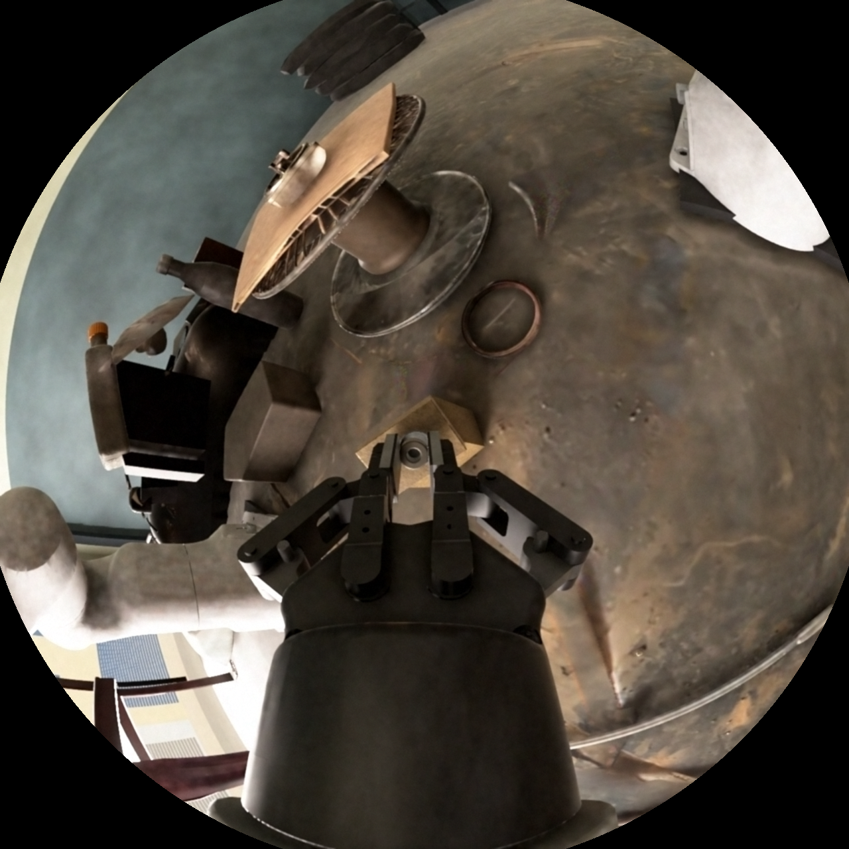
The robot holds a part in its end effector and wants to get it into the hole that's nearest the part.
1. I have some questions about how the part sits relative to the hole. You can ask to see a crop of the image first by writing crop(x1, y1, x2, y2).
crop(370, 390, 470, 490)
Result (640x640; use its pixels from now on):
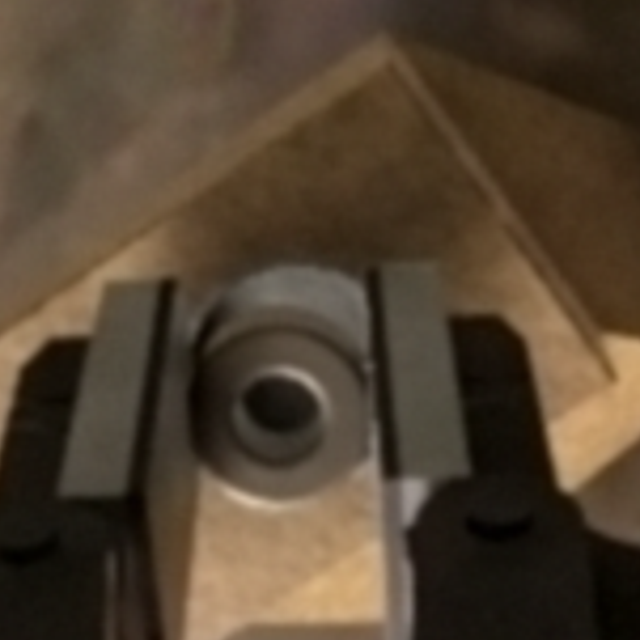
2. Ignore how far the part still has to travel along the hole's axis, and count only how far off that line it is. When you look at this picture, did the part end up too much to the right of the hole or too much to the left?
left
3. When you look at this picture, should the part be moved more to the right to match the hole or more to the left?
right
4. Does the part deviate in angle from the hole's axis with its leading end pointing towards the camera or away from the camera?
away
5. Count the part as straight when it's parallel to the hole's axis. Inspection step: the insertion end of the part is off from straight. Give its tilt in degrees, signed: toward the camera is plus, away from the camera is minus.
-7°
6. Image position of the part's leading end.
[282, 392]
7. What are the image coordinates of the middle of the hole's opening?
[300, 375]
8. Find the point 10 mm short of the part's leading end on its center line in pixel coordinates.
[278, 416]
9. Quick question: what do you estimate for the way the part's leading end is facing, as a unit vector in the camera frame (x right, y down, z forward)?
[0.00, -0.13, 0.99]
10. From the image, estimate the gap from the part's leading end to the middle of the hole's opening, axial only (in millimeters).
4
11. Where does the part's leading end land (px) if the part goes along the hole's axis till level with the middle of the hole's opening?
[283, 376]
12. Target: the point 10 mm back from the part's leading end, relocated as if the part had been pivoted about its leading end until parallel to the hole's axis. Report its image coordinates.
[279, 430]
